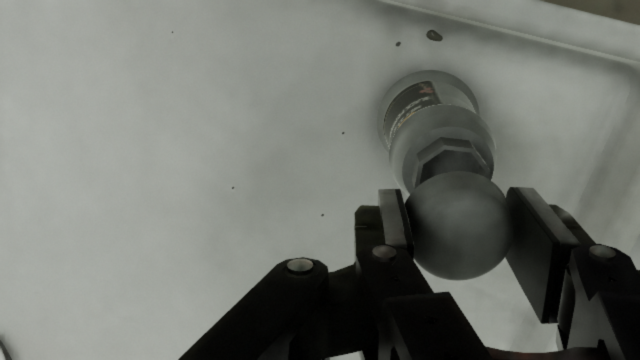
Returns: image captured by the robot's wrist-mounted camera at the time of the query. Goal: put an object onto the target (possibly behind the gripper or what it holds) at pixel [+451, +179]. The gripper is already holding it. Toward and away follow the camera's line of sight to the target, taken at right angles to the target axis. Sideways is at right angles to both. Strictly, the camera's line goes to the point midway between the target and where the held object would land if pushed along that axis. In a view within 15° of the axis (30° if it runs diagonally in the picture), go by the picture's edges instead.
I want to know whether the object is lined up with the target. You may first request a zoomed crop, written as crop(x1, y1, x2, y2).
crop(370, 130, 550, 310)
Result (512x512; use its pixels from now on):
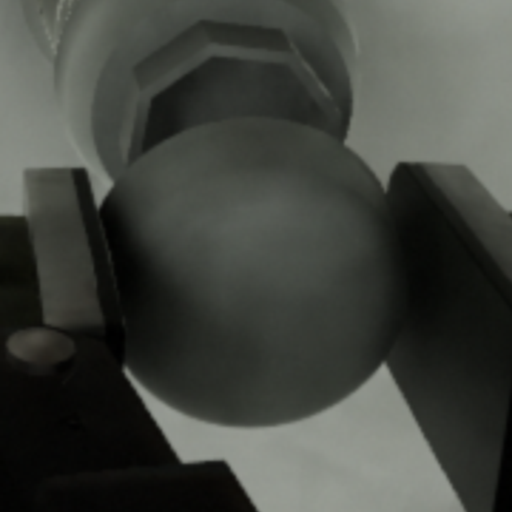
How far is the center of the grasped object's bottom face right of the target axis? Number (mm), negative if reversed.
-3.6
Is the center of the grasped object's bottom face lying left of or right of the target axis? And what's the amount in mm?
left, 3.6 mm
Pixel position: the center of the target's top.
(232, 142)
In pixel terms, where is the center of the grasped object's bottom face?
(240, 256)
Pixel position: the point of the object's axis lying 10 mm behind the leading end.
(259, 307)
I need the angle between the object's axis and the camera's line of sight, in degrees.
31 deg
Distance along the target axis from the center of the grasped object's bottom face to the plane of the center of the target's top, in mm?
25.7 mm
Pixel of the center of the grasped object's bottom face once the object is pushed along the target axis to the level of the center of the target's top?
(203, 155)
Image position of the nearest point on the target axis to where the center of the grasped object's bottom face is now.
(273, 241)
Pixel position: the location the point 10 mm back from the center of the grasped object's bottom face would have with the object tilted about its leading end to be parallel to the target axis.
(257, 304)
